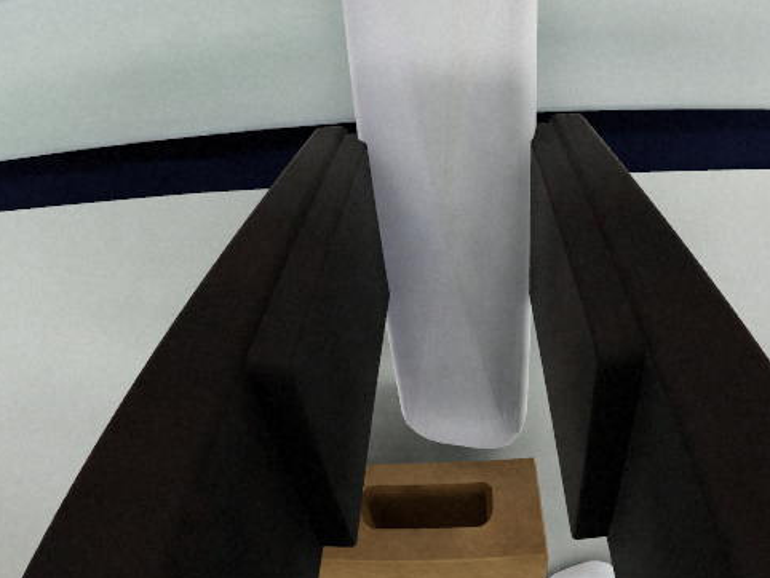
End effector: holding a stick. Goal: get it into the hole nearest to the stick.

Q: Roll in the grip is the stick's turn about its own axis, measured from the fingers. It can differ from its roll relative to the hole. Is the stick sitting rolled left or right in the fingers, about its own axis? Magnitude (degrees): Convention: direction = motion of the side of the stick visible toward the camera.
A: 13° left
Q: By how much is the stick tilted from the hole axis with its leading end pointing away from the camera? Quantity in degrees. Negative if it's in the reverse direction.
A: 1
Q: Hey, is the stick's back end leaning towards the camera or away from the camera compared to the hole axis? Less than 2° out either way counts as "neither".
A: neither
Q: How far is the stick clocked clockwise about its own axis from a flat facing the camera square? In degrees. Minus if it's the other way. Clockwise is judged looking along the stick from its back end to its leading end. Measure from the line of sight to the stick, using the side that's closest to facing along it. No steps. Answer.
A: 15
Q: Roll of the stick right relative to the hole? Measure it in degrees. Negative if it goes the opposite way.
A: -13
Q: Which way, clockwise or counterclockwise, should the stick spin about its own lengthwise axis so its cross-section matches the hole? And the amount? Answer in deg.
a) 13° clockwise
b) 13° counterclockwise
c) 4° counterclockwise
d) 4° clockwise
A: b
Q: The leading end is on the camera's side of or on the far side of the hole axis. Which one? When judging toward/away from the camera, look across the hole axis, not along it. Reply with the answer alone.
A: far side
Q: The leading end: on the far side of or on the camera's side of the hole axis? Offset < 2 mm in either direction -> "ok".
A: far side
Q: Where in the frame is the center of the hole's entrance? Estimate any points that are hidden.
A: [426, 506]
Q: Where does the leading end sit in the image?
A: [465, 435]
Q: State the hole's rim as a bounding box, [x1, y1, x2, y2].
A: [361, 482, 493, 529]
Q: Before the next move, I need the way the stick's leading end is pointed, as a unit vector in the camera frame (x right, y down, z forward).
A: [0.03, 0.85, 0.53]
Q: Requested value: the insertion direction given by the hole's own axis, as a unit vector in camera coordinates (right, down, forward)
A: [0.04, 0.86, 0.51]
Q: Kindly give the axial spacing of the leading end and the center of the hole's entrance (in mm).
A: 7
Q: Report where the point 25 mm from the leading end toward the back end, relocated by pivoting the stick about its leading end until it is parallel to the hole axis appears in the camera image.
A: [456, 329]
